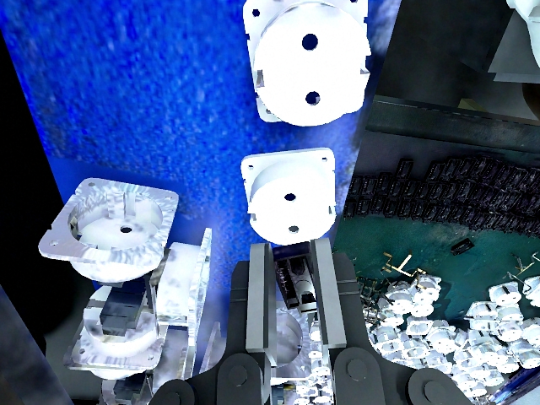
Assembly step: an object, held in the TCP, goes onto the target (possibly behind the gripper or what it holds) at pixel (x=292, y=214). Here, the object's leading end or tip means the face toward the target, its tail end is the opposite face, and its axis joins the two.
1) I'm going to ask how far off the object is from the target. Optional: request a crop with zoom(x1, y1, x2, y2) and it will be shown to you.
zoom(210, 130, 430, 350)
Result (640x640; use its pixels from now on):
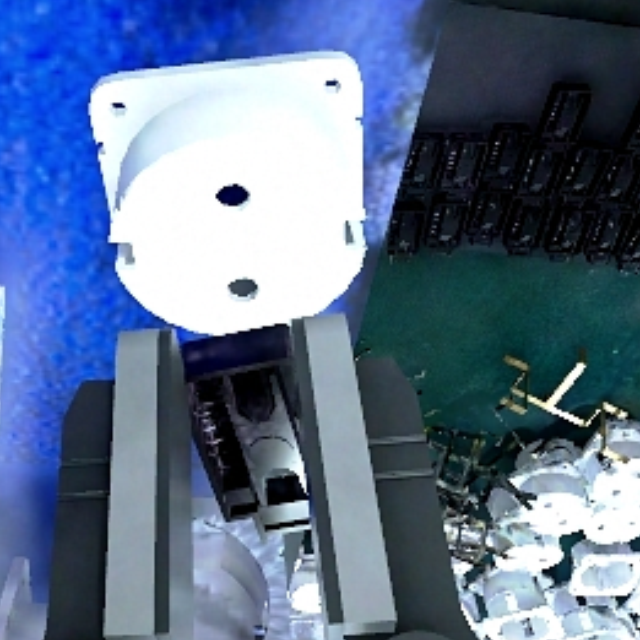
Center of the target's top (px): (238, 246)
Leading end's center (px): (261, 417)
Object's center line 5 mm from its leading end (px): (262, 442)
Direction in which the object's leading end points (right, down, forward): [0.04, -0.54, 0.84]
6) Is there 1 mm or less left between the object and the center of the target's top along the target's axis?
No
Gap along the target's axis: 26 mm
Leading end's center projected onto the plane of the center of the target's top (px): (251, 298)
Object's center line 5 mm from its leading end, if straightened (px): (263, 445)
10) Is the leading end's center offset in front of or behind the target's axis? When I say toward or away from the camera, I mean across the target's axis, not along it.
Behind
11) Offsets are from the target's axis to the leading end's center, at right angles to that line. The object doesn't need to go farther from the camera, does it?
No, it doesn't.
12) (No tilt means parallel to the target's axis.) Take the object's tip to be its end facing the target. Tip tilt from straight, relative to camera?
5° away from the camera.
